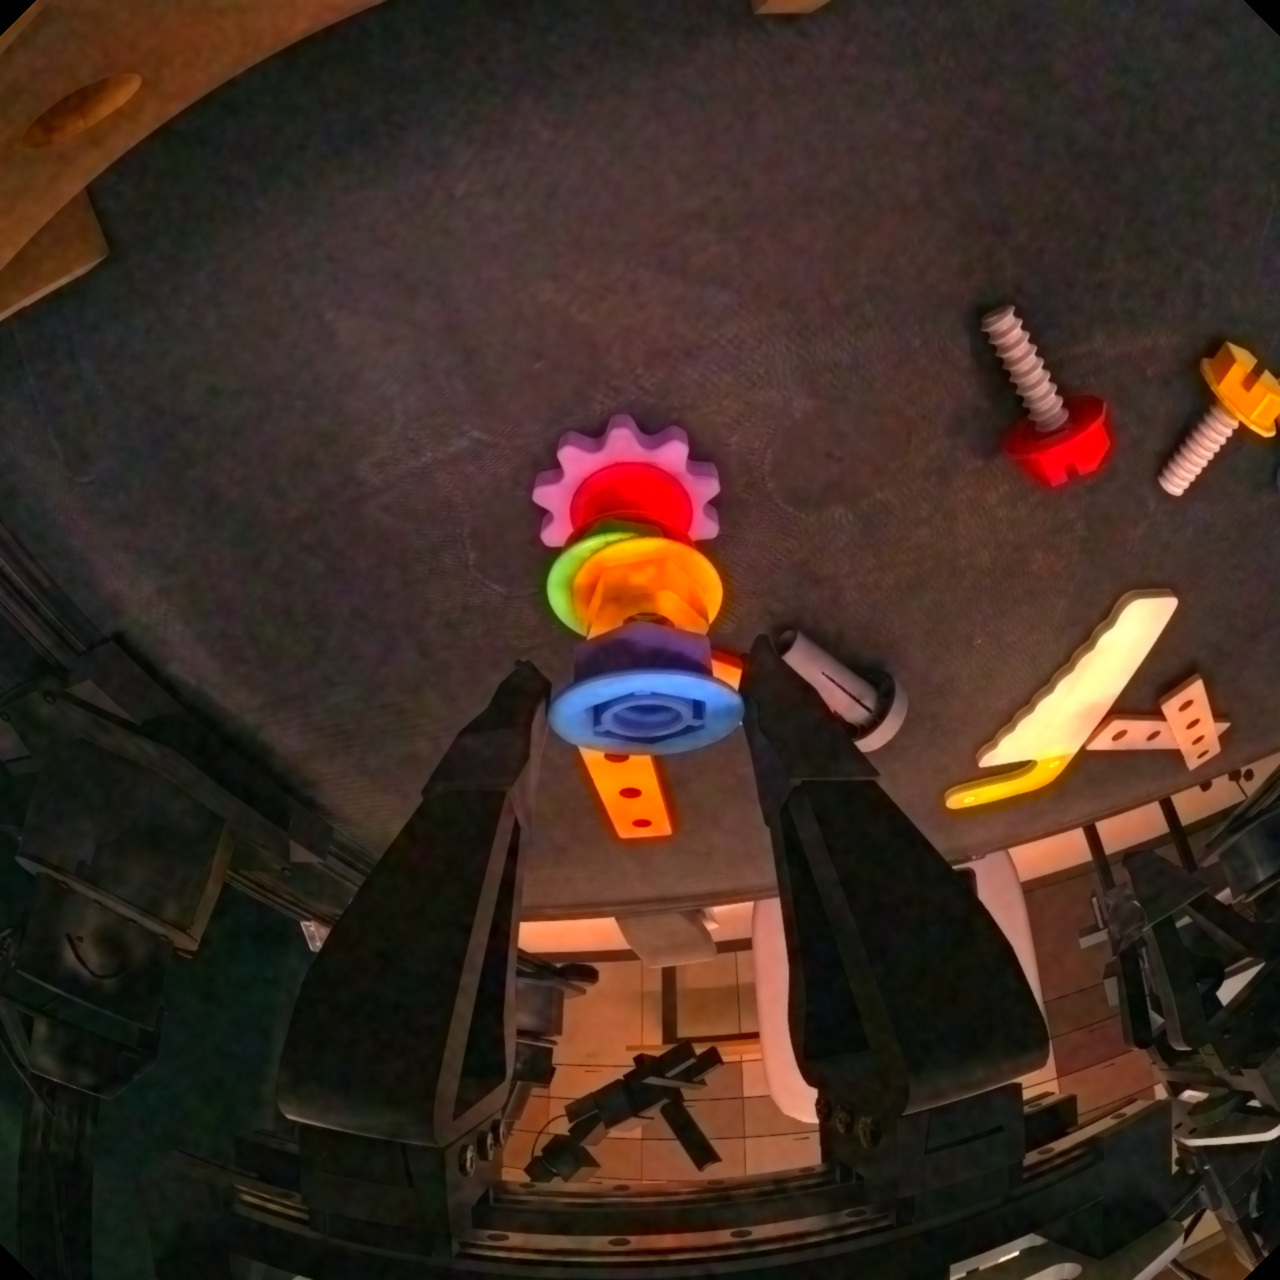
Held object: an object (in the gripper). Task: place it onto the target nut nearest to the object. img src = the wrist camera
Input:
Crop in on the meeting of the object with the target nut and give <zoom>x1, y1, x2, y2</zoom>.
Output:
<zoom>440, 440, 800, 800</zoom>
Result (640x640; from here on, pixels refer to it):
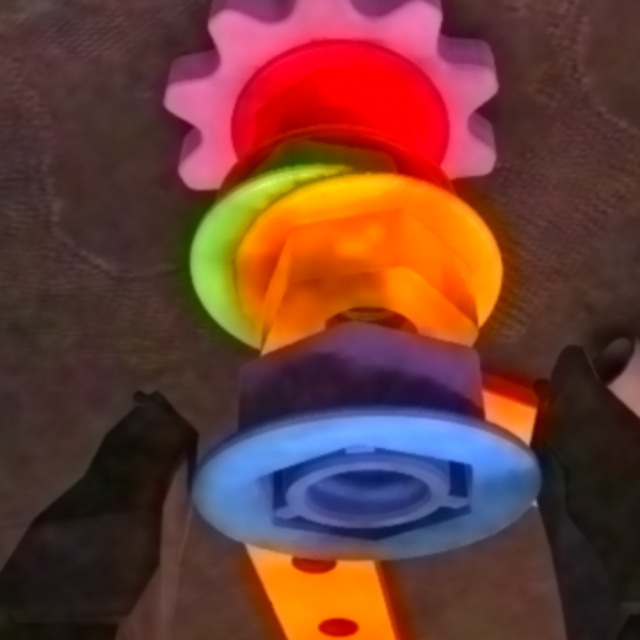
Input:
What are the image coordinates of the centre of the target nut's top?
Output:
x=368, y=345
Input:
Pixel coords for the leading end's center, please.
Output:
x=362, y=390
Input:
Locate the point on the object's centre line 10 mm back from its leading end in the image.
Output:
x=366, y=477
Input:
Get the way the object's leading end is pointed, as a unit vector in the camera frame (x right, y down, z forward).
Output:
[-0.03, -0.85, 0.52]
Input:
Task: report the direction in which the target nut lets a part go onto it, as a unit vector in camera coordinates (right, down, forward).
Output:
[0.00, -0.74, 0.68]
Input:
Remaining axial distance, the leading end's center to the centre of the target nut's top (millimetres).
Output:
15.3 mm
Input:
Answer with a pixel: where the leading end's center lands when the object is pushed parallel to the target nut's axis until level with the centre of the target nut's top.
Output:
x=362, y=288
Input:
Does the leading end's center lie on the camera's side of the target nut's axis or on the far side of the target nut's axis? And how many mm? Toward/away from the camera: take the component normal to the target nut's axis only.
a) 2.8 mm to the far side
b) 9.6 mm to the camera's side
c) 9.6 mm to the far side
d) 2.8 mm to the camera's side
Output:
b
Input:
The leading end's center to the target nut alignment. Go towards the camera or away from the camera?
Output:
away
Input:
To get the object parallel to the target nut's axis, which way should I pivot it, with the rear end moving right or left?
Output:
left
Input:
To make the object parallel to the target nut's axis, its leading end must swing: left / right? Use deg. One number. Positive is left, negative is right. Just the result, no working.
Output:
-2
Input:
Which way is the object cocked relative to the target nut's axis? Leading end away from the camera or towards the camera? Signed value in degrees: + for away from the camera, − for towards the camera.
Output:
-11
